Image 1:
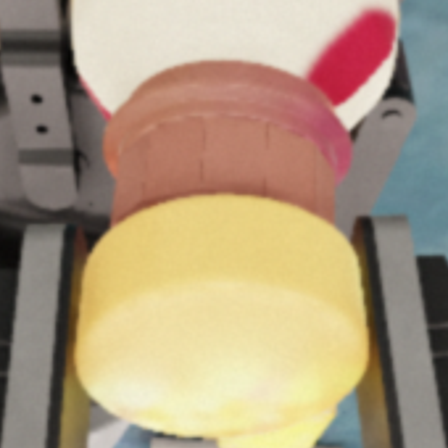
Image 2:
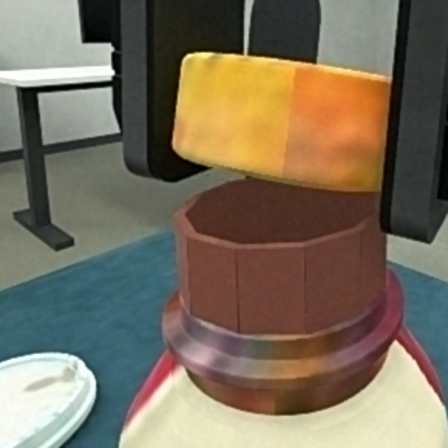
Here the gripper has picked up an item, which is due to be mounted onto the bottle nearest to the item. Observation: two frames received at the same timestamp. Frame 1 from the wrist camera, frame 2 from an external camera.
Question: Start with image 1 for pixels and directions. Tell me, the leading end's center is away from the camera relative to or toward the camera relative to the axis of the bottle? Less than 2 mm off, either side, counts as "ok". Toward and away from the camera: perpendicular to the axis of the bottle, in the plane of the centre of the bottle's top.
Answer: Toward
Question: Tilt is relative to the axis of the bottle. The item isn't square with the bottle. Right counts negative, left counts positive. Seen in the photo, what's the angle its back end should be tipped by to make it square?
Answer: 5°
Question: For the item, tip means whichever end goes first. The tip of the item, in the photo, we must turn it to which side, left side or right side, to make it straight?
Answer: right
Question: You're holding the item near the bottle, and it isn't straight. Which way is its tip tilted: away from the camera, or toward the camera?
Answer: away
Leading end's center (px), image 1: (225, 273)
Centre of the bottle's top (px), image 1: (221, 250)
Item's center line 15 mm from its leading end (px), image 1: (228, 364)
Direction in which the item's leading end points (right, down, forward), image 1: [-0.08, -0.77, 0.64]
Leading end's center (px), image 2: (298, 166)
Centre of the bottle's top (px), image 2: (285, 201)
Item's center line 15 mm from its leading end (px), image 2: (309, 77)
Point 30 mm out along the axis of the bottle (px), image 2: (278, 15)
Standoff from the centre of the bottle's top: 5 mm
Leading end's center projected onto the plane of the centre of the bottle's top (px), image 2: (299, 196)
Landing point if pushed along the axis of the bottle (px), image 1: (227, 241)
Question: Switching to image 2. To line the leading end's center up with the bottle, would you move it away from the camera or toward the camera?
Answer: Toward
